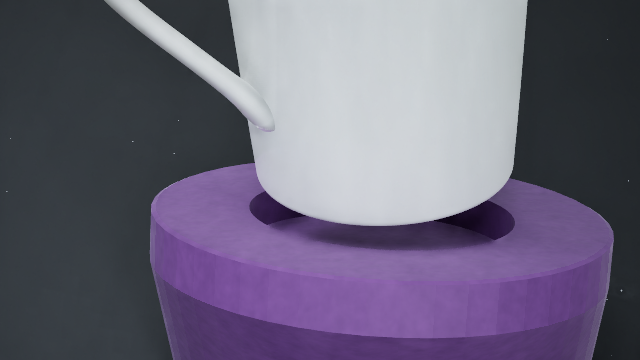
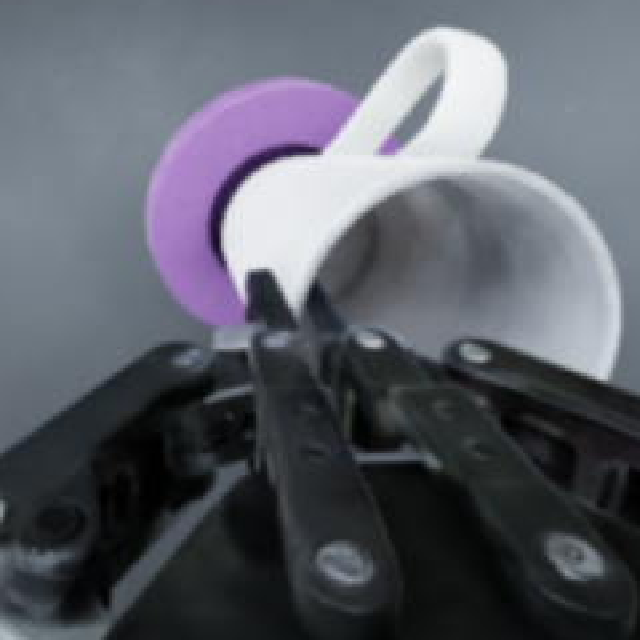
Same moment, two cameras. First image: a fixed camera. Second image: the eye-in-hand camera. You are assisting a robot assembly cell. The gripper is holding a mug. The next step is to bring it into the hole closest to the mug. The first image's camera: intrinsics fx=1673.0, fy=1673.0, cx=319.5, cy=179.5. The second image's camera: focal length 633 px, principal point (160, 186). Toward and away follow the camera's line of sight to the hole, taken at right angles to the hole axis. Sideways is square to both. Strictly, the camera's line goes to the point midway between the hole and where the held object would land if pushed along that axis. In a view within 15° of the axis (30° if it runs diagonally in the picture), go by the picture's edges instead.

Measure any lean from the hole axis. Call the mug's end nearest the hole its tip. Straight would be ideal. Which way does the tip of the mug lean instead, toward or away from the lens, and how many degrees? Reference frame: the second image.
Away from the lens, 14°
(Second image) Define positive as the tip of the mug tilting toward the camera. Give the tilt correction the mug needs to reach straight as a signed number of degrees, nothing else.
14
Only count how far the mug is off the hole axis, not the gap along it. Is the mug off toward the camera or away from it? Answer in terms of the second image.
away
